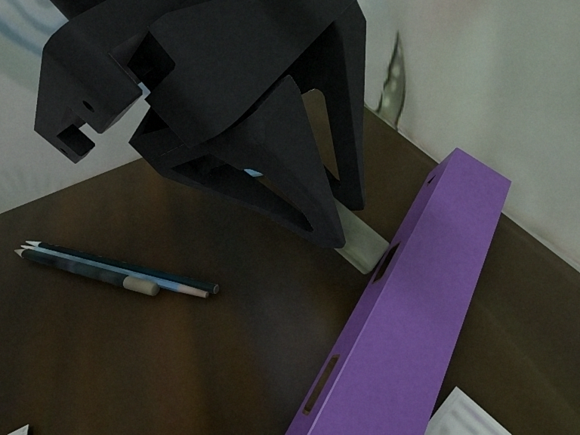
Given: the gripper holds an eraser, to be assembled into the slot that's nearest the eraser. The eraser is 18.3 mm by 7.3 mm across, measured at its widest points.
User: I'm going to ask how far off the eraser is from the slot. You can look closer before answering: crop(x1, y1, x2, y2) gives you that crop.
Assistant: crop(330, 210, 430, 310)
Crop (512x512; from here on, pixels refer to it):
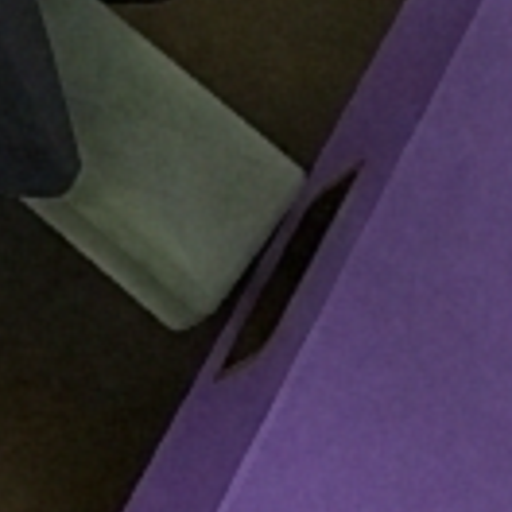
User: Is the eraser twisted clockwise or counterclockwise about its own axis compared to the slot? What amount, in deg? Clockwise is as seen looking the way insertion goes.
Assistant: 0°
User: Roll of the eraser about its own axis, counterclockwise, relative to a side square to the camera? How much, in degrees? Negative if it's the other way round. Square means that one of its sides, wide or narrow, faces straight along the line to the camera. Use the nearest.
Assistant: +32
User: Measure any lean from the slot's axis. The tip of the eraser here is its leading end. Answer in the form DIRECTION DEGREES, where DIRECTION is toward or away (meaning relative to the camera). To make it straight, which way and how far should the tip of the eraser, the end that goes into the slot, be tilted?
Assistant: away 2
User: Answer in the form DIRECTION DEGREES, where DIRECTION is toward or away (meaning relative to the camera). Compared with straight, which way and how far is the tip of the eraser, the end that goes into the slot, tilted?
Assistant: toward 2
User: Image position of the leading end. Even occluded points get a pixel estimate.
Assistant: [247, 257]
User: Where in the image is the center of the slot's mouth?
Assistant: [289, 270]
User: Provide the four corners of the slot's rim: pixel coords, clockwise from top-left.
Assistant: [310, 201], [361, 165], [264, 347], [216, 374]
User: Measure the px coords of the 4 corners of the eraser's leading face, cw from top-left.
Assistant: [278, 201], [317, 174], [212, 319], [176, 341]
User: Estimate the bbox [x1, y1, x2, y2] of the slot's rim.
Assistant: [216, 165, 361, 374]
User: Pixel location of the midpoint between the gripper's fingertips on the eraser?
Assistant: [70, 87]
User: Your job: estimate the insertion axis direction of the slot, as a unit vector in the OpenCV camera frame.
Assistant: [0.81, 0.58, -0.11]
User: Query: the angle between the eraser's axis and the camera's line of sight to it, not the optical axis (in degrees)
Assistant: 81°
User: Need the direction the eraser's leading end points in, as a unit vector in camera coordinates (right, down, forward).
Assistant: [0.75, 0.65, -0.15]
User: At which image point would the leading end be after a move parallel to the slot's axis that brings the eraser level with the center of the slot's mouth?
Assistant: [277, 278]
